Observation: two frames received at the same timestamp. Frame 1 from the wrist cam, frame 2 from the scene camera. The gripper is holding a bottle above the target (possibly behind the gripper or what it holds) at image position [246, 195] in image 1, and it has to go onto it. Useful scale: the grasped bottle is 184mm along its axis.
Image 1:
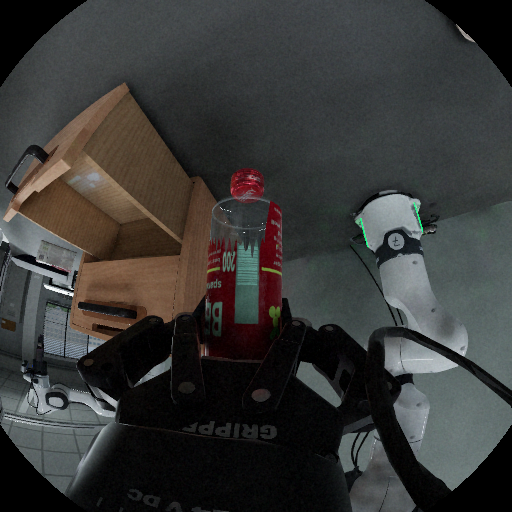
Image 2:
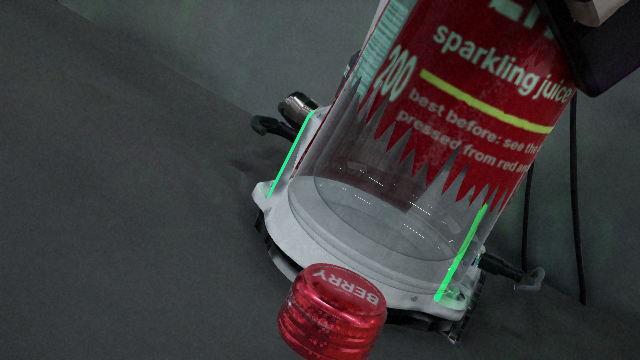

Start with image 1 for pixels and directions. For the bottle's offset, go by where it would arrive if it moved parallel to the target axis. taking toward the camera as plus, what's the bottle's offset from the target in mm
-0.7 mm

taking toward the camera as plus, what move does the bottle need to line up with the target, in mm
+0.7 mm

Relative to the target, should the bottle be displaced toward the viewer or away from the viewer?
Toward the viewer

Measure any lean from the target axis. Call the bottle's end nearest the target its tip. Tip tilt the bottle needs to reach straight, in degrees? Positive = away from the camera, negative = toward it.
+5°

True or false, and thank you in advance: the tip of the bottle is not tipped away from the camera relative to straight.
True
